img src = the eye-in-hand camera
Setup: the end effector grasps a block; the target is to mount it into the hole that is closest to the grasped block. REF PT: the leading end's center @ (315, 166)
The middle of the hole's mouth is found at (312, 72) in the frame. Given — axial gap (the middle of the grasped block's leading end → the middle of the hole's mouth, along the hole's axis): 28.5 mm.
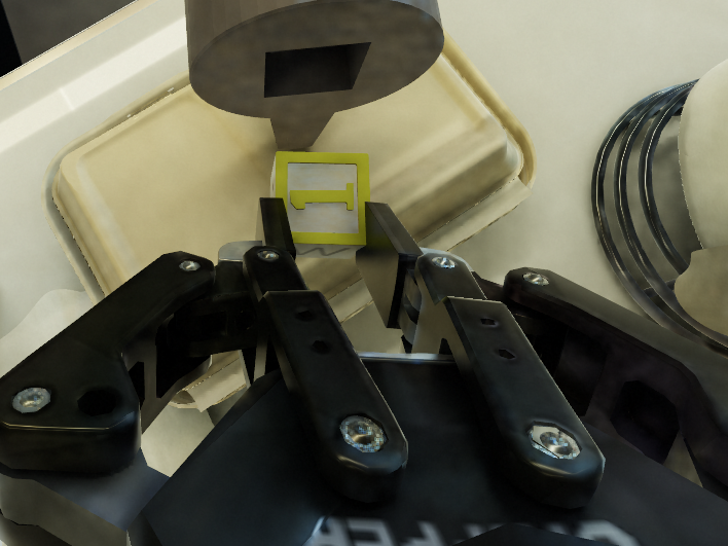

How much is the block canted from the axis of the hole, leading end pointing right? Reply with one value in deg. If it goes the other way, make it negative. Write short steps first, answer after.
Leading end at (315, 166)
20 mm back along its center line: (315, 224)
If it were straight, that would be at (322, 224)
The difference has a component of 6.3 px left
At about 3.06 px/mm, that's 6.3 / 3.06 = 2.1 mm
Its rear end leans asin(2.1 / 20) = 6° that way, so its leading end points right
So: 6

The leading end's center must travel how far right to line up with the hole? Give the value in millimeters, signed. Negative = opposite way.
2.8

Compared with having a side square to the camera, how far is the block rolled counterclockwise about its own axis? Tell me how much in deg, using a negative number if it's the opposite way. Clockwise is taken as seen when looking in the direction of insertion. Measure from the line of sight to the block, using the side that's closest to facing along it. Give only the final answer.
-8

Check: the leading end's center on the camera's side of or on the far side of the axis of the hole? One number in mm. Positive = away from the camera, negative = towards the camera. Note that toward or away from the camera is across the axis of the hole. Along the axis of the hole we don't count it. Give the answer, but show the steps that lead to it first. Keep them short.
Leading end at (315, 166), hole at (312, 72)
Gap along the axis ≈ 28.5 mm
Pushed straight in, it lands at (306, 89)
Its miss has a component of 16.2 px away from the camera
Scale that way ≈ 1.23 px/mm
Offset = 16.2 / 1.23 = 13.2 mm
So: 13.2

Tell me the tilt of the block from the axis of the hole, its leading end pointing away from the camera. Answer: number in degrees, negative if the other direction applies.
2

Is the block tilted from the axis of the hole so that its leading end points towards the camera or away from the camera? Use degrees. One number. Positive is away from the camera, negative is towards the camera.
2
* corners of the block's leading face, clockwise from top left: (275, 151), (368, 153), (349, 180), (270, 178)
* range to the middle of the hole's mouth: 18.5 cm
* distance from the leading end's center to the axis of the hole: 13.4 mm
